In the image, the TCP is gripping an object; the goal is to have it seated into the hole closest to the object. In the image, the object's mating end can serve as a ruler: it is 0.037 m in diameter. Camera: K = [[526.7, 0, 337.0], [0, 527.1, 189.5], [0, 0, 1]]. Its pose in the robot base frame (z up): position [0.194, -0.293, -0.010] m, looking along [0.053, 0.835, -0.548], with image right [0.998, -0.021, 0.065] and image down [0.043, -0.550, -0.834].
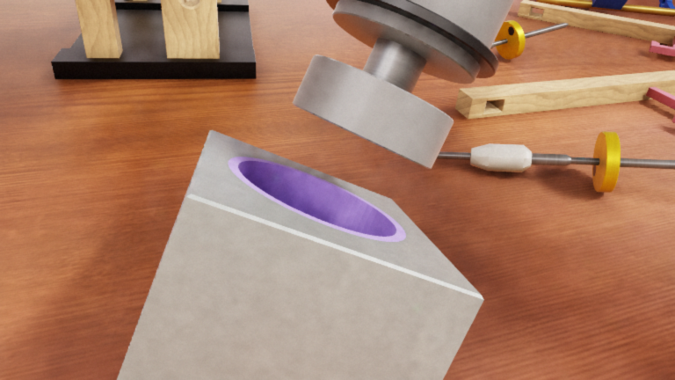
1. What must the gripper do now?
Tilt the object's back end 4.1 degrees nearer to the camera, pivoting on its leading end. Move the object 3.8 mm to the left. Then push it straight in.
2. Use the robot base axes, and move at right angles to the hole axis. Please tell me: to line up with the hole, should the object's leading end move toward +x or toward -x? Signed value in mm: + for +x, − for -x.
-3.3
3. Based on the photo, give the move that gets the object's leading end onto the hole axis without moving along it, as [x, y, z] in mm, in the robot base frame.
[-3.3, 2.4, 0.4]
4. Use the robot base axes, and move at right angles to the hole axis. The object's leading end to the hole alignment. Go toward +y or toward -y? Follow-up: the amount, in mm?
+y, 2.4 mm
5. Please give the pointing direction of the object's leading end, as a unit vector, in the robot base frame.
[-0.38, -0.39, -0.84]
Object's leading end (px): x=361, y=136
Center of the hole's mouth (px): x=318, y=196
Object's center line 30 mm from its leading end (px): x=415, y=21
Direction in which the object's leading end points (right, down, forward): [-0.43, 0.90, 0.12]
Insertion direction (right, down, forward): [-0.39, 0.90, 0.19]
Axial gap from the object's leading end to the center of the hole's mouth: 18.1 mm
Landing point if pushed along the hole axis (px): x=332, y=203
